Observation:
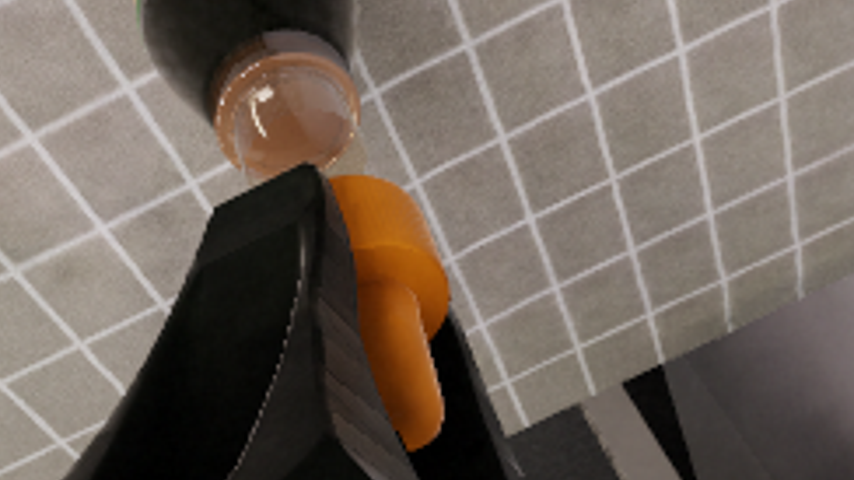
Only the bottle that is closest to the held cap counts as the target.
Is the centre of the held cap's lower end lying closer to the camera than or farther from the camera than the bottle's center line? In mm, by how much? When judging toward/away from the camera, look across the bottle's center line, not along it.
1.9 mm closer

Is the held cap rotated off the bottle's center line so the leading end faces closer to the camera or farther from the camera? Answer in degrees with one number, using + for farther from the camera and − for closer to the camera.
0

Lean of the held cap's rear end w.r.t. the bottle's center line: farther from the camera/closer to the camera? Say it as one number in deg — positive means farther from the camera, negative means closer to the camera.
0

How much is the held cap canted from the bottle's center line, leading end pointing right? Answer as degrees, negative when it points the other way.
-1

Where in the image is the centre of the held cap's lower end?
(338, 246)

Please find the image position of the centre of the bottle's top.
(291, 127)

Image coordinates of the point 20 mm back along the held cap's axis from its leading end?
(368, 322)

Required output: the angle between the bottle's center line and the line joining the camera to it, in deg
33

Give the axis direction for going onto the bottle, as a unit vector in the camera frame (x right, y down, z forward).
[-0.23, -0.62, 0.75]

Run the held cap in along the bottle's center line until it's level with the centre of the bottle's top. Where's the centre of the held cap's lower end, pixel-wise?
(290, 120)

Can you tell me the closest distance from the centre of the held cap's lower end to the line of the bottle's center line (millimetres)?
1.9

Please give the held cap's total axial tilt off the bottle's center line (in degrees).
1
